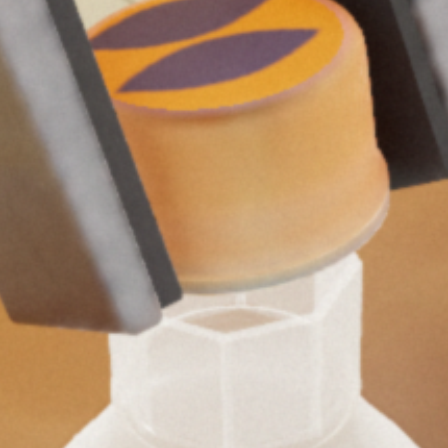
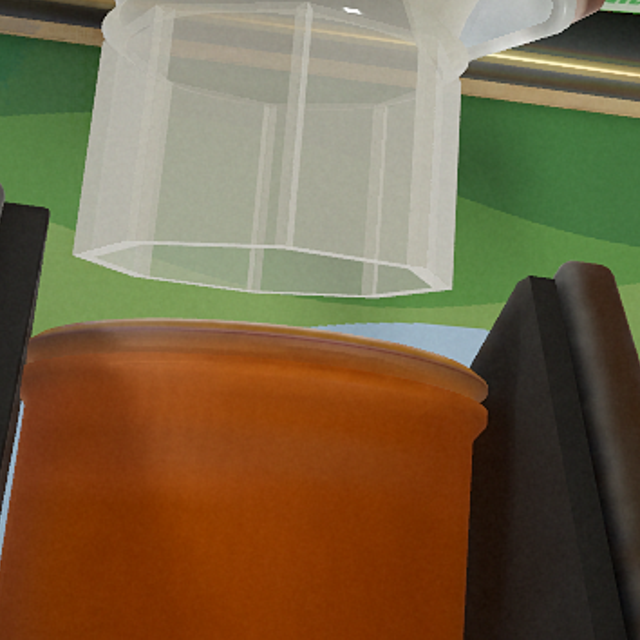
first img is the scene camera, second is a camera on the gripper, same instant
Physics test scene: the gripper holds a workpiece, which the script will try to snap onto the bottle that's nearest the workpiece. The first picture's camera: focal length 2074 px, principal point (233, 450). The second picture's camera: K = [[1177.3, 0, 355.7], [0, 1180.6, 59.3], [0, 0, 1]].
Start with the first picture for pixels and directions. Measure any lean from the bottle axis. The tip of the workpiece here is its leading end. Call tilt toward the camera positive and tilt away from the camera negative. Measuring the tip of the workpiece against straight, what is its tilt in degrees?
+4°
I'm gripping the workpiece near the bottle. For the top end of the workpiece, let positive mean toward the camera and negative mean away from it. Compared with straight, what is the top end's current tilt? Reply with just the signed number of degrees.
-4
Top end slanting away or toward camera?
away
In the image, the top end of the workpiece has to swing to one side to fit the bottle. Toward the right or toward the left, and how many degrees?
Toward the right, 4°
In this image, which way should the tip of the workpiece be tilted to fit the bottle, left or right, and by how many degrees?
Left, 4 degrees
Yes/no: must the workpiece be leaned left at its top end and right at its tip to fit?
no
